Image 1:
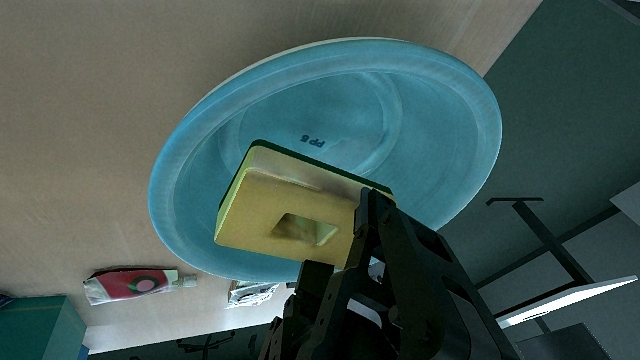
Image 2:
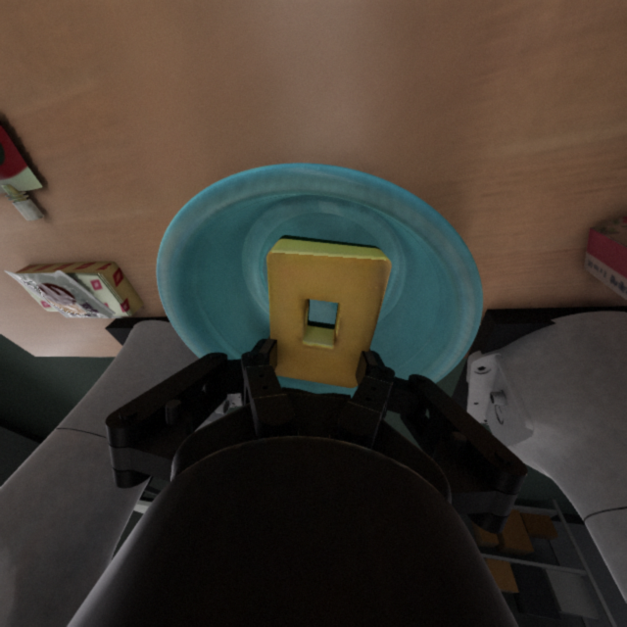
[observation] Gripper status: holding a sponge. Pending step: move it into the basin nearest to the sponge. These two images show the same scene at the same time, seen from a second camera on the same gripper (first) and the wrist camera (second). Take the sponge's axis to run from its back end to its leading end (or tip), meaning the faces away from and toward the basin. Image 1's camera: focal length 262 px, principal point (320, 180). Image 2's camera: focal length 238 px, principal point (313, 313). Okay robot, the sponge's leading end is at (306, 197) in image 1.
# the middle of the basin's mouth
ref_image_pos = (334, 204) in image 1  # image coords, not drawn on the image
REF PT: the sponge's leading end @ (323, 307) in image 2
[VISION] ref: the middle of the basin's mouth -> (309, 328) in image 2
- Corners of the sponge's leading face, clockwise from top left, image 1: (254, 133), (393, 188), (340, 238), (217, 207)
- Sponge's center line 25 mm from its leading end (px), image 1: (309, 228)
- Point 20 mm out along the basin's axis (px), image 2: (305, 346)
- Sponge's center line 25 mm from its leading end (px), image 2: (320, 327)
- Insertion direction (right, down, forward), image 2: [0.15, -0.66, 0.74]
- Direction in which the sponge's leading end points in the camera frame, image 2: [0.12, -0.55, 0.83]
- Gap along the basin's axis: 9 mm
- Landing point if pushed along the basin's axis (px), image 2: (325, 299)
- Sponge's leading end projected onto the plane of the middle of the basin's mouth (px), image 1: (304, 188)
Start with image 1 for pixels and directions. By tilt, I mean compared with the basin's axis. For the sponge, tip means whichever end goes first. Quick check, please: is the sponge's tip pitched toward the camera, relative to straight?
No
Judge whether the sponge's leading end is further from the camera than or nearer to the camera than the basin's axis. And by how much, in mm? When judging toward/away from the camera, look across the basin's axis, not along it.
Nearer, 30 mm
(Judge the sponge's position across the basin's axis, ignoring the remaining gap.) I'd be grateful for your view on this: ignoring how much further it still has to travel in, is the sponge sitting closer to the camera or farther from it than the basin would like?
closer
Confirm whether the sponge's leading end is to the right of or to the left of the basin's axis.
Left
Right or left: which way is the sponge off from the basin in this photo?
It's off to the left.
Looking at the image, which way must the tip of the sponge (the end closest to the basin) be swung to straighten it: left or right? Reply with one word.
left
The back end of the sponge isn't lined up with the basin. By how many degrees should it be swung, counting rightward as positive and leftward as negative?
+6°
